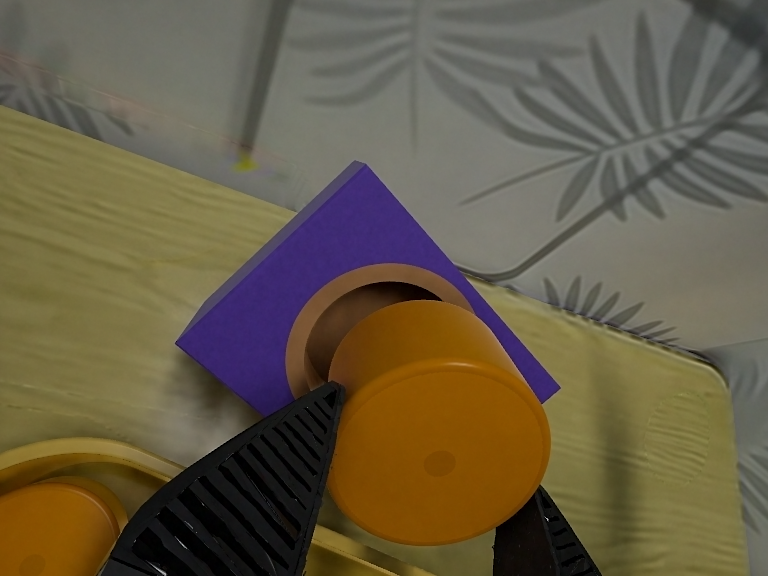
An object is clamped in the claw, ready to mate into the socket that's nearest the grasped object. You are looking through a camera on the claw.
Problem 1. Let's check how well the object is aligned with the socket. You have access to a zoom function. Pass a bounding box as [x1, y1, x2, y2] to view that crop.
[240, 70, 630, 460]
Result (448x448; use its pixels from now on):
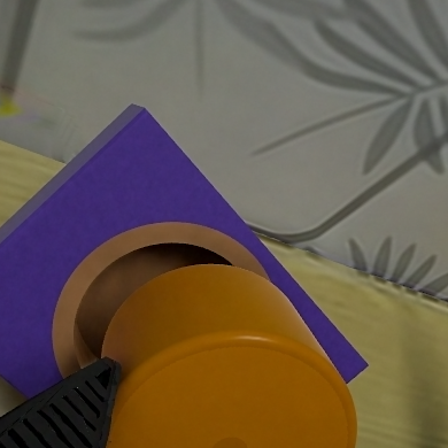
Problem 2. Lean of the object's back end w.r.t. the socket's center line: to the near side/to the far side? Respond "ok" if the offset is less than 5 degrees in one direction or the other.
ok
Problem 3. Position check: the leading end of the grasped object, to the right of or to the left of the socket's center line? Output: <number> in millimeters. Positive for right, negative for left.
7
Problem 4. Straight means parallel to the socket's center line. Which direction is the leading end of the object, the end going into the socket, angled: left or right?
right
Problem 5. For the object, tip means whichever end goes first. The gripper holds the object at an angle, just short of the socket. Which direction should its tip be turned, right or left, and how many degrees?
Left, 5 degrees
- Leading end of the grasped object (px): (203, 355)
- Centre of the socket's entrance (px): (168, 333)
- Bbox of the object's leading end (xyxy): [102, 262, 302, 437]
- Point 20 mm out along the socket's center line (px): (179, 365)
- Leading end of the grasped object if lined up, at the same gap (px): (179, 364)
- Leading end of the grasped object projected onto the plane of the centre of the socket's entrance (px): (189, 324)
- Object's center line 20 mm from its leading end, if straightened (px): (221, 396)
